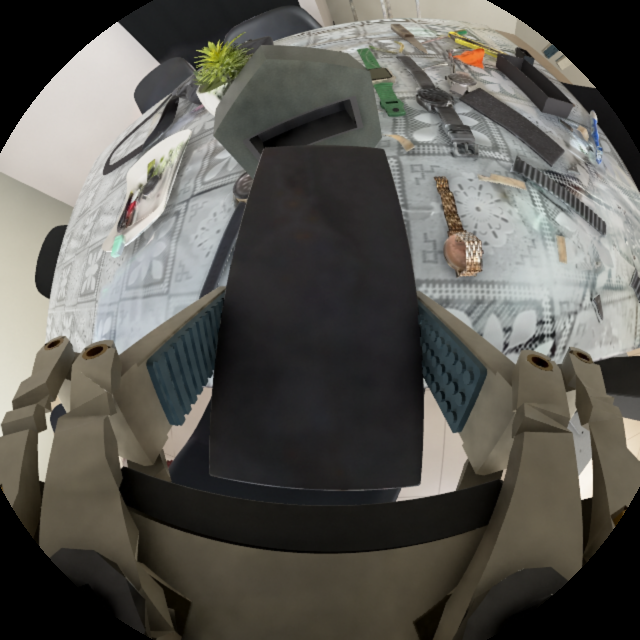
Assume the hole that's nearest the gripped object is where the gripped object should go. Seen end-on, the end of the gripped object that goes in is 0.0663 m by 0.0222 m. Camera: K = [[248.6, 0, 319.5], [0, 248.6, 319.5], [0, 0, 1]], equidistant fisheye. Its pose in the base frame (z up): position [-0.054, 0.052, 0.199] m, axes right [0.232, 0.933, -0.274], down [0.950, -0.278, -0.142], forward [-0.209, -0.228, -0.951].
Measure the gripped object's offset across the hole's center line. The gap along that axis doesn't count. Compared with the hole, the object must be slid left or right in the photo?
Left

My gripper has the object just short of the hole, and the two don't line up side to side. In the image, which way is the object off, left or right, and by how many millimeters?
Right, 4 mm

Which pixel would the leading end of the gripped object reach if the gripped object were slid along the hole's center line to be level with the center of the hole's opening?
[309, 125]

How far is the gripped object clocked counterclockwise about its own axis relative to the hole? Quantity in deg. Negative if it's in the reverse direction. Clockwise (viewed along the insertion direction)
-17

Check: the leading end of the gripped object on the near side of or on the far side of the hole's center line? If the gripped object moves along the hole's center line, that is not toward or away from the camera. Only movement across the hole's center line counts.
near side

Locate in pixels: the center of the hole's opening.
[304, 130]

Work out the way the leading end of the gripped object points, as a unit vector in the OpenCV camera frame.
[0.04, -0.95, 0.32]

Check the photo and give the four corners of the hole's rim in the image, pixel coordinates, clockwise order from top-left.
[248, 139], [349, 99], [357, 127], [266, 162]

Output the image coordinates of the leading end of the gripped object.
[323, 160]

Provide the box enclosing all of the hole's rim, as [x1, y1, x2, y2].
[248, 99, 357, 162]

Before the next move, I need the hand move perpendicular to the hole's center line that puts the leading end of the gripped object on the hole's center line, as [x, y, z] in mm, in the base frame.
[0.0, -4.1, -2.9]

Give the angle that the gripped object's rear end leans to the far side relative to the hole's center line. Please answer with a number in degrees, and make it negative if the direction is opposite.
-10

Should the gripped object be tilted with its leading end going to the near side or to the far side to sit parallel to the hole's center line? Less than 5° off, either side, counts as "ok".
near side

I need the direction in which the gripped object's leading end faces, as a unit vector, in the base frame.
[-0.96, 0.22, -0.18]

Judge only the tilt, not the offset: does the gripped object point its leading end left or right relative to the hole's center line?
right

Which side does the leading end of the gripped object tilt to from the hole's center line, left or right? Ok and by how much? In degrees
right, 13°

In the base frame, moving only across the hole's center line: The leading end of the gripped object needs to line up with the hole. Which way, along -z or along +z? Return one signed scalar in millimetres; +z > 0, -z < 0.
-3

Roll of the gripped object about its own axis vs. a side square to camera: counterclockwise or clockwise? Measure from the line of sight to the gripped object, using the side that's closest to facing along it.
counterclockwise

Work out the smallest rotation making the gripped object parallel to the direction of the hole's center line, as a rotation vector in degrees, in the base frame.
[0, 11, 13]

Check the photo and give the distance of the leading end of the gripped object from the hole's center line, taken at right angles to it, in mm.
5 mm
